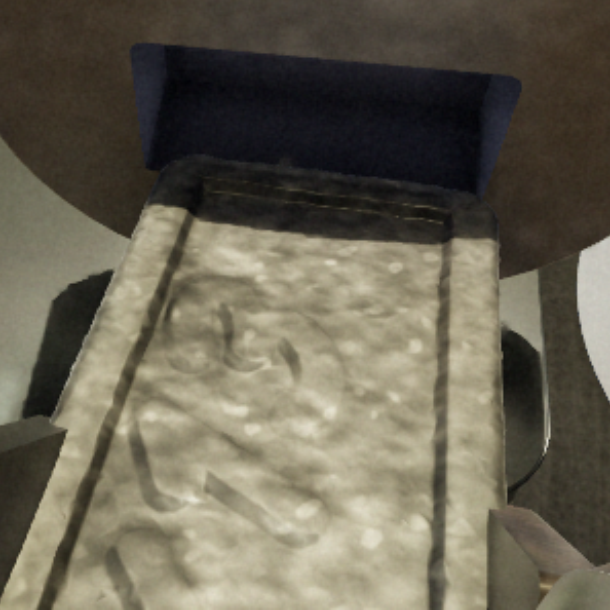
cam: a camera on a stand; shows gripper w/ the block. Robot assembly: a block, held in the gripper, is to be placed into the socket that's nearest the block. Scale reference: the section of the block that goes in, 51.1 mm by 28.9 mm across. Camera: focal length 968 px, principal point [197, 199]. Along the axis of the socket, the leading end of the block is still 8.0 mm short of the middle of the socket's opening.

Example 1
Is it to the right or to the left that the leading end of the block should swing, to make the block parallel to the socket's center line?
Left

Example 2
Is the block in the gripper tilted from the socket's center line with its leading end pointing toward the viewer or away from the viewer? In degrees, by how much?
19° away

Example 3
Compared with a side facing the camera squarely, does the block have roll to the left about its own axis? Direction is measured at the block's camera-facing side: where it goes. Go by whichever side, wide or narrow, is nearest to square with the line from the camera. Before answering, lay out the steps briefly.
Across its leading end, its midline runs from [186, 214] to [461, 256]
Square to the camera, that would run from [187, 208] to [459, 261]
So it's rolled about 3° to the left
Answer: Yes

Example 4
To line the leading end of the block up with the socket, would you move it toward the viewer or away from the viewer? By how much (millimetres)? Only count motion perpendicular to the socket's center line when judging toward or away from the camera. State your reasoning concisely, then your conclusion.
Leading end at [320, 234], socket at [313, 129]
Gap along the axis ≈ 8.0 mm
Pushed straight in, it lands at [325, 193]
Its miss has a component of 62.0 px away from the viewer
Scale that way ≈ 3.63 px/mm
Offset = 62.0 / 3.63 = 17.1 mm
Answer: 17.1 mm toward

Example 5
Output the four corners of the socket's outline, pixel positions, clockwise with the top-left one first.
[123, 39], [526, 77], [479, 207], [145, 170]

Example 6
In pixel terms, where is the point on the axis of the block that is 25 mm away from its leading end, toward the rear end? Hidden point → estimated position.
[298, 349]

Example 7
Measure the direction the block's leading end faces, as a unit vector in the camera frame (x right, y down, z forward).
[0.22, -0.61, 0.76]

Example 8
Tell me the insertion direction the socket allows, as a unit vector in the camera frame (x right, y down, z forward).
[0.17, -0.84, 0.52]
